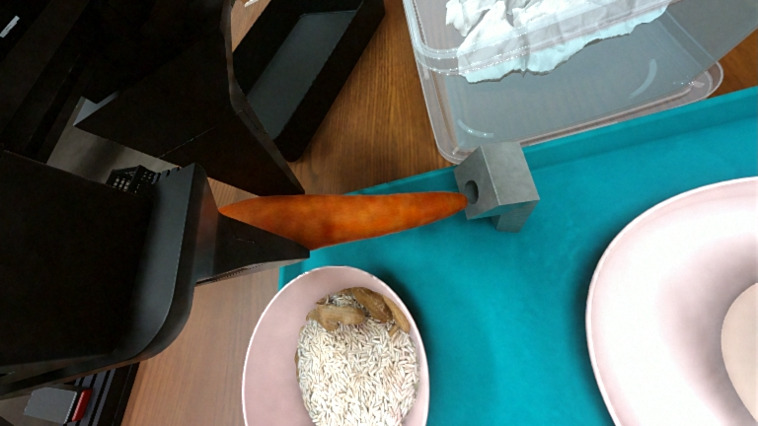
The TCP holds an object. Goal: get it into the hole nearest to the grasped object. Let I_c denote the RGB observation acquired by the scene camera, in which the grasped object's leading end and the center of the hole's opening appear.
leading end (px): [467, 201]
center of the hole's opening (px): [471, 192]
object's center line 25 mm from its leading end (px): [426, 206]
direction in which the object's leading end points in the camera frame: [0.96, -0.13, 0.23]
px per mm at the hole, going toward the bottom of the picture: 1.8
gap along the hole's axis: 1.6 mm
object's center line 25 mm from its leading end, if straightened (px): [426, 206]
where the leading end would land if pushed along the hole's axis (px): [469, 200]
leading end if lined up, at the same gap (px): [468, 192]

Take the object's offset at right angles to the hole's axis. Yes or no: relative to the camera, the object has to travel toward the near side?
Yes

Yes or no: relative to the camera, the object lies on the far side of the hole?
Yes
